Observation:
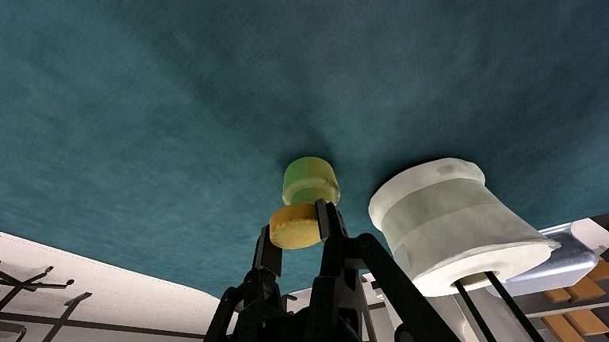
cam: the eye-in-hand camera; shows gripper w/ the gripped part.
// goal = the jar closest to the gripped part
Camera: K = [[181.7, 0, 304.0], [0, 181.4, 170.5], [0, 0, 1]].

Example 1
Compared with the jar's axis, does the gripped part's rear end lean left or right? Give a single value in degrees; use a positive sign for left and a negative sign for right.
-6.4
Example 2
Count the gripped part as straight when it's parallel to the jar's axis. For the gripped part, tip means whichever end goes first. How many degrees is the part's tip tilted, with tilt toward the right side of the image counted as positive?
-6.4°
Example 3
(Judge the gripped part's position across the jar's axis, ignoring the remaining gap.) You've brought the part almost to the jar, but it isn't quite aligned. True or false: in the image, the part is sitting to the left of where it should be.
True
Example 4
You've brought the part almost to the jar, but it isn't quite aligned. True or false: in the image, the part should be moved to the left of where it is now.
False
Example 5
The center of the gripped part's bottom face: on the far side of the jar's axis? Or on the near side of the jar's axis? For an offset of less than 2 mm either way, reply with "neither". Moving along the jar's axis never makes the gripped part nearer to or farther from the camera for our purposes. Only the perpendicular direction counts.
near side
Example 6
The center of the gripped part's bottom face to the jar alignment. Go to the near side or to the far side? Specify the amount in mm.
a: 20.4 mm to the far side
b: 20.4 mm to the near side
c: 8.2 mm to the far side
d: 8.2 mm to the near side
c
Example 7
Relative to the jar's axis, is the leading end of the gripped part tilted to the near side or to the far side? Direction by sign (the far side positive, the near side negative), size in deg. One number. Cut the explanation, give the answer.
-3.1
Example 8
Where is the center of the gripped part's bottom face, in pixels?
(297, 219)
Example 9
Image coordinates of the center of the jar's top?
(312, 213)
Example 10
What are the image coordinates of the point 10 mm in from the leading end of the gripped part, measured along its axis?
(299, 230)
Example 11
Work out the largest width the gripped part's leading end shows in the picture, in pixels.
56
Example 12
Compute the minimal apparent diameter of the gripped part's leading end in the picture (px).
30
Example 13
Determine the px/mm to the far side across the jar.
0.6
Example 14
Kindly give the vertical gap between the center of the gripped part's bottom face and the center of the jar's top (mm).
11.4
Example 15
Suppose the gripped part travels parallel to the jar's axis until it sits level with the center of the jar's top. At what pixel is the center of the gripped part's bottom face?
(297, 208)
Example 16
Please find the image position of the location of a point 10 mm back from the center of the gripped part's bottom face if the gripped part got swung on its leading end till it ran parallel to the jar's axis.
(297, 230)
